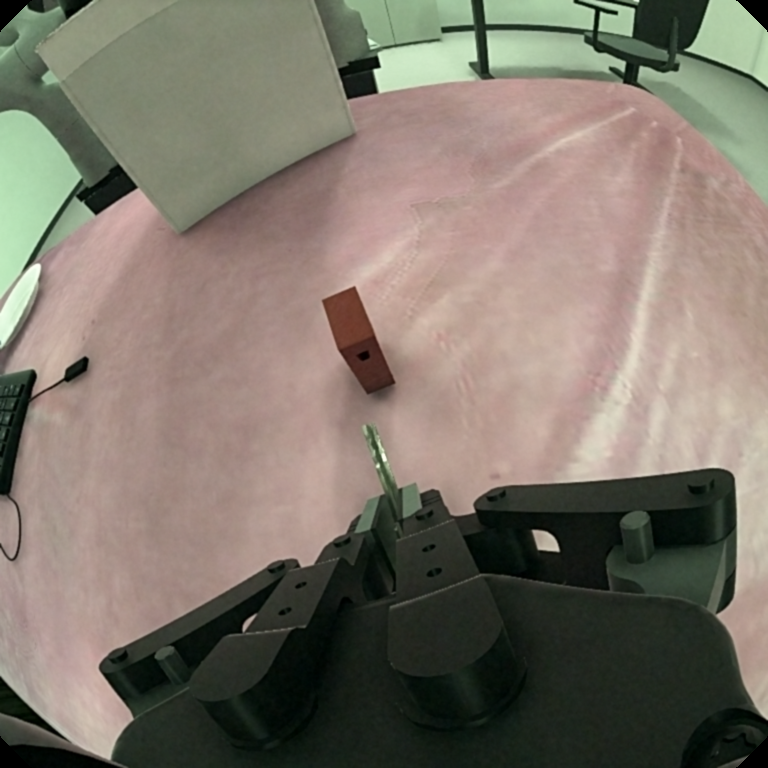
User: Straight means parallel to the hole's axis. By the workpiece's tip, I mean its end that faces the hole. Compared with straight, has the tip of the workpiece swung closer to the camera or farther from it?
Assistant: closer

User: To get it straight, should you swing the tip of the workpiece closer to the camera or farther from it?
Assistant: farther

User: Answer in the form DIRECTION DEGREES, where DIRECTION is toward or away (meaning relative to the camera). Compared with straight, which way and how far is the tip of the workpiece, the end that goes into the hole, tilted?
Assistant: toward 5

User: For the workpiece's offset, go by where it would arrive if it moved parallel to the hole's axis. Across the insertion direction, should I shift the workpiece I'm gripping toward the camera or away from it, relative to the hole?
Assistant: I should shift it away from the camera.

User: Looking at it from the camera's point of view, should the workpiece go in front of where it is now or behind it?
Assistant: behind

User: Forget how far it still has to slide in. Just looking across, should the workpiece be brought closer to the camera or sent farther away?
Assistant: farther away

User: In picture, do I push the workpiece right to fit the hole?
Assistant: Yes

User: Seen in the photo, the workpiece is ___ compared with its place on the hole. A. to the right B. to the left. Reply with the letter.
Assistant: B
